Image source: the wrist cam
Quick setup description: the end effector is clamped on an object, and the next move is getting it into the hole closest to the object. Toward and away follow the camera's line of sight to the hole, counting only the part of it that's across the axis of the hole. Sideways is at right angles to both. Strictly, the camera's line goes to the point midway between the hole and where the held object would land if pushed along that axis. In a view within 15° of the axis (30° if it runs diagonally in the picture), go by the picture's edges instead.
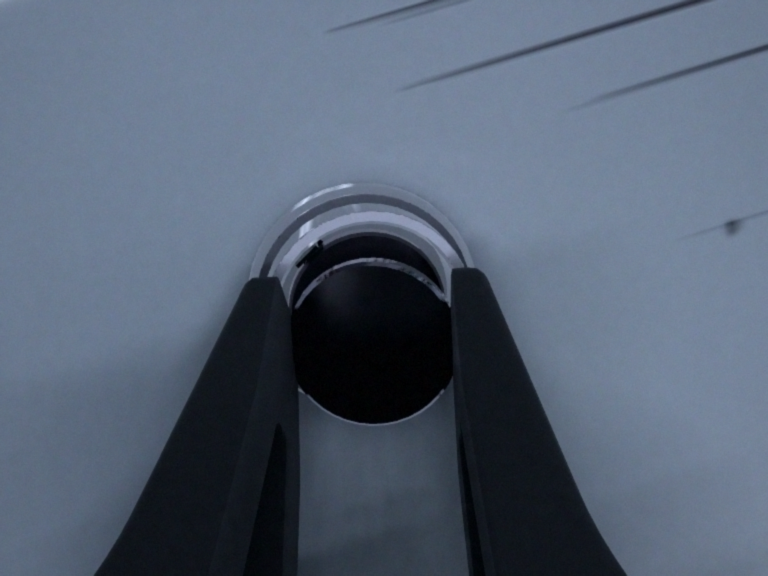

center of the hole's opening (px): (370, 314)
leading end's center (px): (373, 338)
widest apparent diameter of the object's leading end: 168 px
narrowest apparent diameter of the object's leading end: 159 px
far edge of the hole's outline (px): (402, 393)
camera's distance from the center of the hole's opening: 9.9 cm
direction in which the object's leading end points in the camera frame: [0.03, -0.26, 0.97]
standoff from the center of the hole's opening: 2.7 mm

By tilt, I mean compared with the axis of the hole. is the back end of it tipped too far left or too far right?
left

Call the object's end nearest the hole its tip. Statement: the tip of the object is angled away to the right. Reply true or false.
true

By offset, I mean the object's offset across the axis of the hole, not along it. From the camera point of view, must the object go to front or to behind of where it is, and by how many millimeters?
To front, 1.9 mm

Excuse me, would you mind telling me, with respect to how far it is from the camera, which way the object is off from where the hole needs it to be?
Too far from the camera

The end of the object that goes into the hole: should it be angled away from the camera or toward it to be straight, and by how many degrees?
Toward the camera, 5°

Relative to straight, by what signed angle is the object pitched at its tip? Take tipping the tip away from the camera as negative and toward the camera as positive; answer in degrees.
-5°
